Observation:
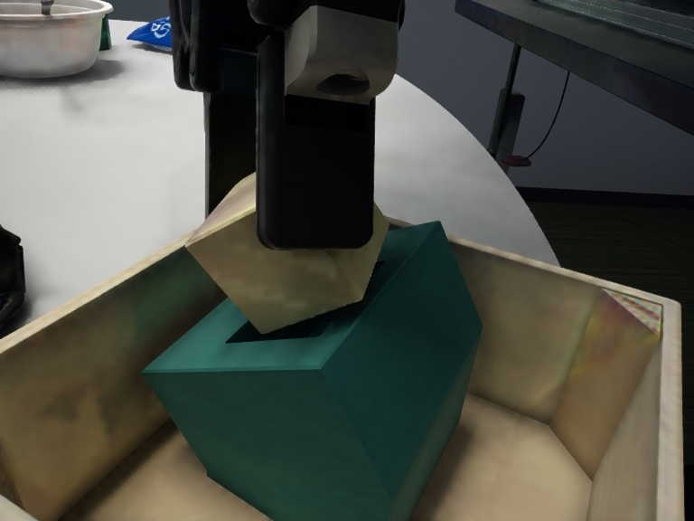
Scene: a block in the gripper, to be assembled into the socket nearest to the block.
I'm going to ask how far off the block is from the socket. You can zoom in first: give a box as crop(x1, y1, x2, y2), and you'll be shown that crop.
crop(160, 70, 580, 490)
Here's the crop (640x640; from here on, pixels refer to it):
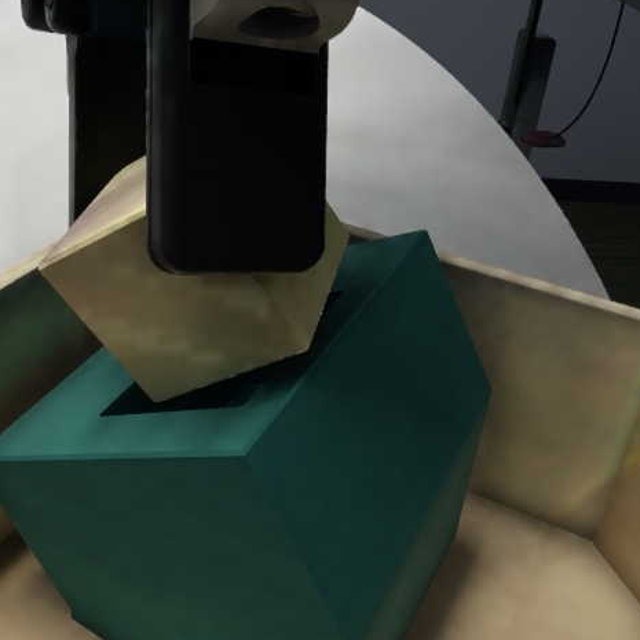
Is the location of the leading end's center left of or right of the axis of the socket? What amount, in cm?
Right, 0.73 cm
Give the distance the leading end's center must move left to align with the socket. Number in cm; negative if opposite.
0.73
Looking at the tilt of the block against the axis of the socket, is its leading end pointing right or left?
Right
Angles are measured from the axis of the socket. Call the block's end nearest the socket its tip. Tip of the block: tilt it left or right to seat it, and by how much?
Left by 10.0°
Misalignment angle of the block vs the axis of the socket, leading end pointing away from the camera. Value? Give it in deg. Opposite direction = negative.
3.5
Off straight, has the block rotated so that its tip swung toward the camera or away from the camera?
Away from the camera
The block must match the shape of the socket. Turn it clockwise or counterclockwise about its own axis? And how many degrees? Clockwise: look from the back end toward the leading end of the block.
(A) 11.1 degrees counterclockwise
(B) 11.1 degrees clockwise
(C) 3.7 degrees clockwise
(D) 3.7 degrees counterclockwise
B
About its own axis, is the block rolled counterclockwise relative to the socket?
Yes
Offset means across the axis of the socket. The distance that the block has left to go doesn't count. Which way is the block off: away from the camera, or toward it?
toward
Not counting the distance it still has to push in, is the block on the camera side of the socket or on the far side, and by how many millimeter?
On the camera side, 6.3 mm.
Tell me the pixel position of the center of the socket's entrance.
[222, 352]
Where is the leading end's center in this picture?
[256, 318]
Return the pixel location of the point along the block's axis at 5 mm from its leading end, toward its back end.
[238, 294]
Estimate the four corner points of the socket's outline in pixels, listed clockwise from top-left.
[96, 416], [206, 313], [344, 289], [243, 406]
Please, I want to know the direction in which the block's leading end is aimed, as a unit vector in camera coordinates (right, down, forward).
[0.55, 0.74, 0.38]
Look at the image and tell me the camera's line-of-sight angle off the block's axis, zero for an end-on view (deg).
67.2 degrees
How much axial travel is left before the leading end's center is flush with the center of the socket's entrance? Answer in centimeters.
0.48 cm
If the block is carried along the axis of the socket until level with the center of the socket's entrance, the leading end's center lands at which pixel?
[269, 344]
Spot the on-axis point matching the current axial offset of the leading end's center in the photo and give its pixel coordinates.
[209, 328]
